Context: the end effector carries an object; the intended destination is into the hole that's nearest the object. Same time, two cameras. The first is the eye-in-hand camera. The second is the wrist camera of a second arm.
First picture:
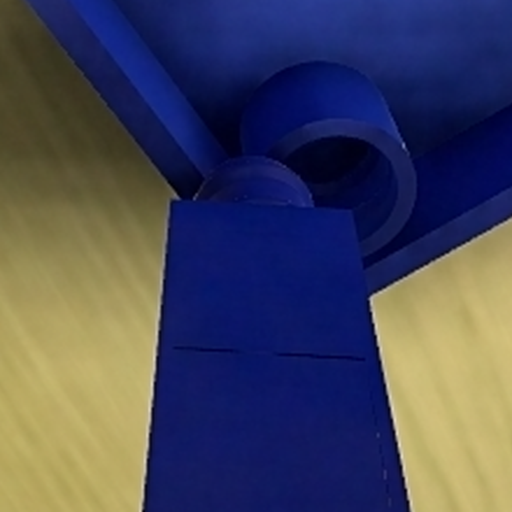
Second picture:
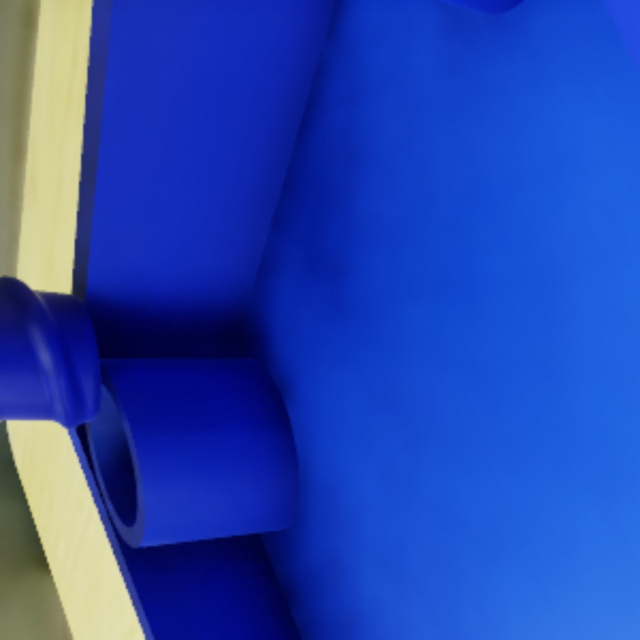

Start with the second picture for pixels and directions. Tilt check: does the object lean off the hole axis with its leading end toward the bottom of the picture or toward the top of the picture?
Down
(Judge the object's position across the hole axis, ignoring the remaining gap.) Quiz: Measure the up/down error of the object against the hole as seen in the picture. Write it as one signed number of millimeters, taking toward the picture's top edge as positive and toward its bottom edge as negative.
+15.6 mm
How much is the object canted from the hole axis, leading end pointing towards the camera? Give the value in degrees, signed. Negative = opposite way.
0
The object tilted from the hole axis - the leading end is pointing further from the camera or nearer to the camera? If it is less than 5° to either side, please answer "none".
none
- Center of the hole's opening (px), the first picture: [334, 193]
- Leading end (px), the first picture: [251, 201]
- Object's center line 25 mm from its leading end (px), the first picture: [254, 281]
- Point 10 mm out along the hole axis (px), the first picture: [342, 222]
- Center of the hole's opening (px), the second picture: [112, 456]
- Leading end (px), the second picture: [84, 360]
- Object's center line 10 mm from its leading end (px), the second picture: [11, 355]
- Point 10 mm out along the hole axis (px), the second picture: [44, 460]
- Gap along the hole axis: 0.8 mm
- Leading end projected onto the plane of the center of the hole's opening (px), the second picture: [90, 360]
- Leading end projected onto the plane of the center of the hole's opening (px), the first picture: [251, 199]
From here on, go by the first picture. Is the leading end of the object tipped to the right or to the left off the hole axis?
Right
